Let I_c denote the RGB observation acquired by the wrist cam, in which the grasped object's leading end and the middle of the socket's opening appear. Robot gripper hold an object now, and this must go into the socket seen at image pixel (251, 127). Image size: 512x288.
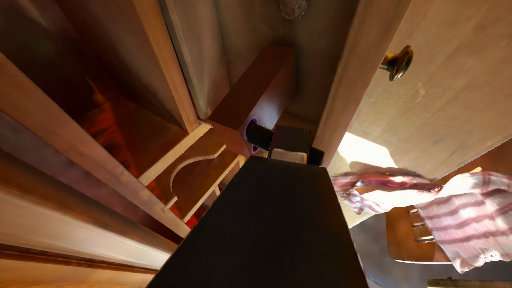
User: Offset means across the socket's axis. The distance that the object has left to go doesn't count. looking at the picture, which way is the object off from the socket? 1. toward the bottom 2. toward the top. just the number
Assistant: 1
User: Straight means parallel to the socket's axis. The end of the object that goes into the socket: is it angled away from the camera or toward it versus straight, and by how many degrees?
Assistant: Toward the camera, 5°
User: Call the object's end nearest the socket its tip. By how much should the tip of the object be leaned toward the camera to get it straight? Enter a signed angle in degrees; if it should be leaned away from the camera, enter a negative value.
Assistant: -5°
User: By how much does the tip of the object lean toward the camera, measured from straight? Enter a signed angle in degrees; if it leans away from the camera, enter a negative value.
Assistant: 5°
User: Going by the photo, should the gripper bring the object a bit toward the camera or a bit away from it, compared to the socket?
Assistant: A bit away from the camera, 8.3 mm.
